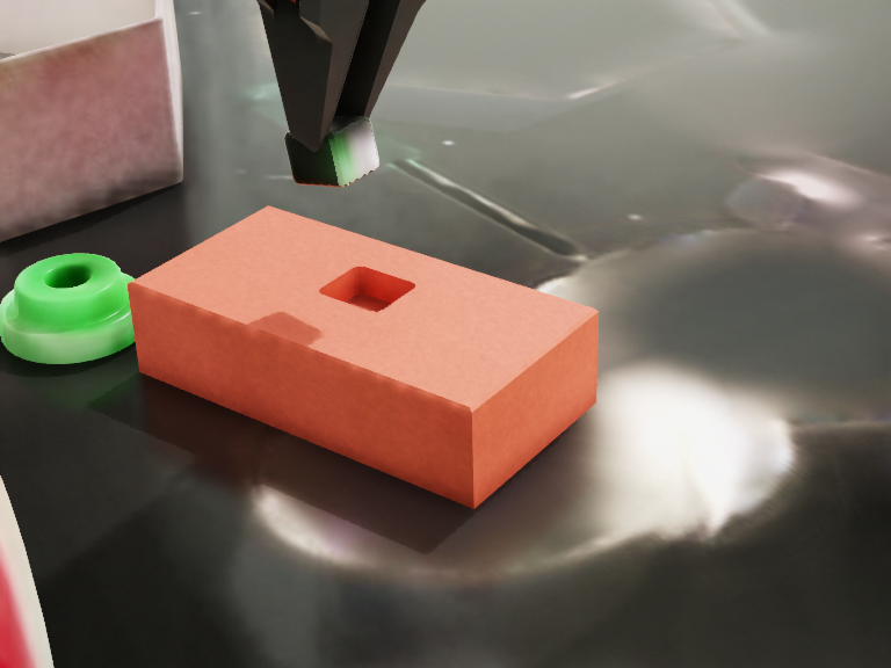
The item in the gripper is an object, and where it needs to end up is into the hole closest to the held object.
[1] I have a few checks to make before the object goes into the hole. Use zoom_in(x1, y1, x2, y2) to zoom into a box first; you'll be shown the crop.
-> zoom_in(180, 80, 510, 410)
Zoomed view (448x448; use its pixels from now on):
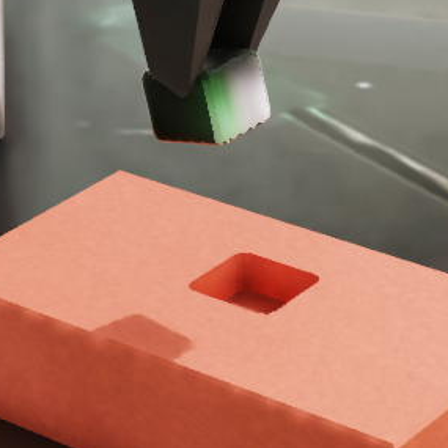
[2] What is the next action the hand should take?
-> Swing the object's upper end 8 deg to the right and 8 deg nearer to the camera, pivoting on its lower end. Move the object 4.4 mm to the right and 1.2 mm further from the camera. Then slide it straight in.
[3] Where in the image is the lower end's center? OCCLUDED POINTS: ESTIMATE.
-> (214, 132)
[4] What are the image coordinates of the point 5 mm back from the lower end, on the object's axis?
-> (206, 99)
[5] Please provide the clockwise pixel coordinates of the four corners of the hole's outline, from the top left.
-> (183, 287), (241, 250), (324, 277), (267, 316)
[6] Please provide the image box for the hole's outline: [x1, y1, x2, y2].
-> [183, 250, 324, 316]
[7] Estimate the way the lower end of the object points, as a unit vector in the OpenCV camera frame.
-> [0.18, 0.90, 0.39]
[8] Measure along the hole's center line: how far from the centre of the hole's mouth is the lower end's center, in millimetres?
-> 25.5 mm
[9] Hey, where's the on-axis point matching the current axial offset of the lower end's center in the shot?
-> (244, 126)
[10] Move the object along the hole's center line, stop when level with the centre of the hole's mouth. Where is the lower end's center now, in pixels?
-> (224, 288)
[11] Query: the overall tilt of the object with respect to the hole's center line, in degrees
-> 11 deg
